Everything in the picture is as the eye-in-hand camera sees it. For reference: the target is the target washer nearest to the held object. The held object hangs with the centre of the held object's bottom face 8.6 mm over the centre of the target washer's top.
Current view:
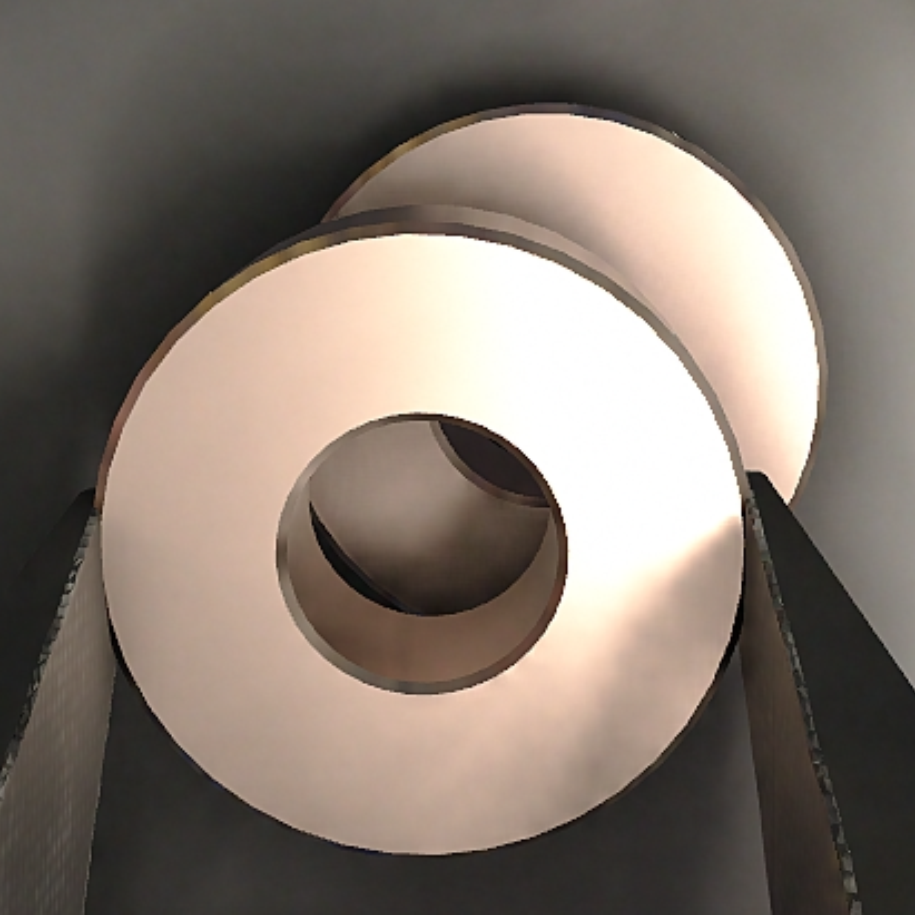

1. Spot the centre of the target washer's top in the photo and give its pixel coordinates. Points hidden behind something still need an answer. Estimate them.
(545, 388)

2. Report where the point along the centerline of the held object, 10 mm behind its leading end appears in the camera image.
(424, 540)

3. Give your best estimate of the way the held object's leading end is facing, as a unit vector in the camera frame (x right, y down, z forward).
[0.01, -0.21, 0.98]

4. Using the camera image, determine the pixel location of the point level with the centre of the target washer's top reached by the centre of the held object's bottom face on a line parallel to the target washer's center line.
(443, 473)

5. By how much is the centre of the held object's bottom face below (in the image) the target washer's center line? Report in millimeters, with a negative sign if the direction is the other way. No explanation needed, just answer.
6

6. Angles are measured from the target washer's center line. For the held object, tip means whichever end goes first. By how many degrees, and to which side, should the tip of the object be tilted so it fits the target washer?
5° to the right

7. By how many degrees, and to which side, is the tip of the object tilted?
5° to the left

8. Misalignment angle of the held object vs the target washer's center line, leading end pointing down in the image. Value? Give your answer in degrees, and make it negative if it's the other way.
-1
